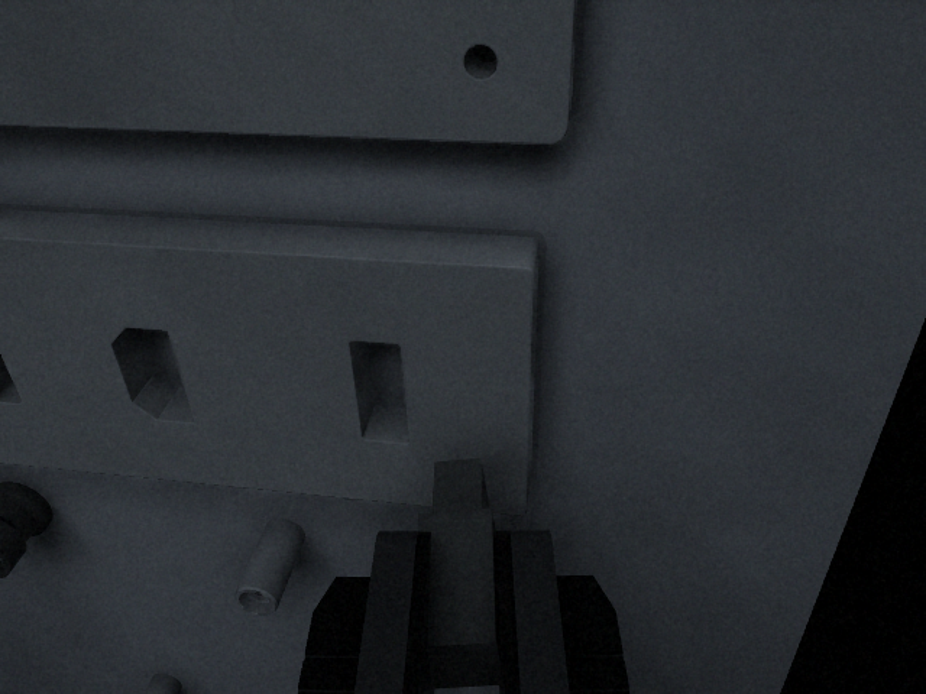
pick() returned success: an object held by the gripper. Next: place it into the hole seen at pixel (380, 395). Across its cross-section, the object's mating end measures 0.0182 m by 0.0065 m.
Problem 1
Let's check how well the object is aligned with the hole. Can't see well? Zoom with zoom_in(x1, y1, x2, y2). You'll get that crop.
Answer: zoom_in(170, 164, 700, 694)
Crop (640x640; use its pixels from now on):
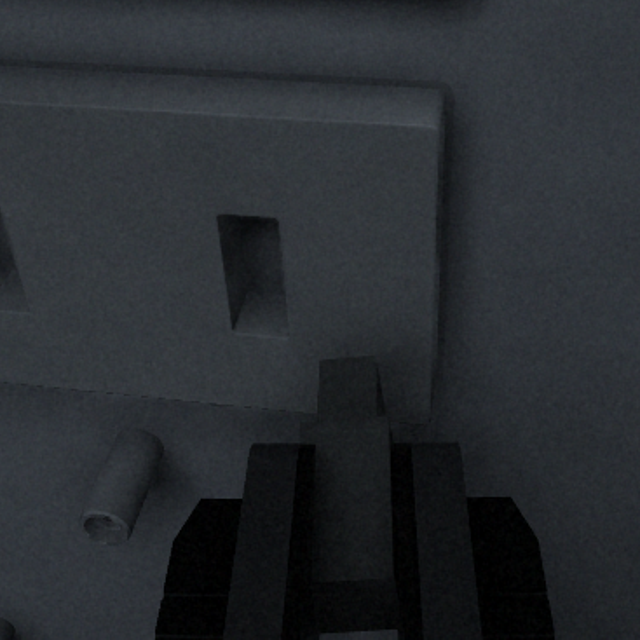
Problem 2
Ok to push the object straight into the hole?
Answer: No. Tilt the object's tail end 8° to the left, pivoting on its leading end. Twist it 6° clockwise, as seen from its tail end. Move the object 16.8 mm to the left and 5.7 mm toward the viewer. Then push it straight in.
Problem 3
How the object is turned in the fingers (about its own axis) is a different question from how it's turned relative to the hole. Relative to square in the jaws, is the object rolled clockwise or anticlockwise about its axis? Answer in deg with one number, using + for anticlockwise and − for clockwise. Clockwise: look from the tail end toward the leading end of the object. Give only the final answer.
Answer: 6
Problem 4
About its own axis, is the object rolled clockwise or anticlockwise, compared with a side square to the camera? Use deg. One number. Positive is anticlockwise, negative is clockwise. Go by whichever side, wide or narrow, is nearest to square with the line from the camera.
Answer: 8
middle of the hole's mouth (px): x=254, y=279
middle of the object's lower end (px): x=358, y=409
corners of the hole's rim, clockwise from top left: x=215, y=214, x=278, y=219, x=288, y=338, x=232, y=333
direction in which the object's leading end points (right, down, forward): [0.01, -0.62, 0.79]
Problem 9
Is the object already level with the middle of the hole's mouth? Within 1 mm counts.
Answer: no
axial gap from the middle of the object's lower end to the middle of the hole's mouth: 11.2 mm
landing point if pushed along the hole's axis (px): x=371, y=345
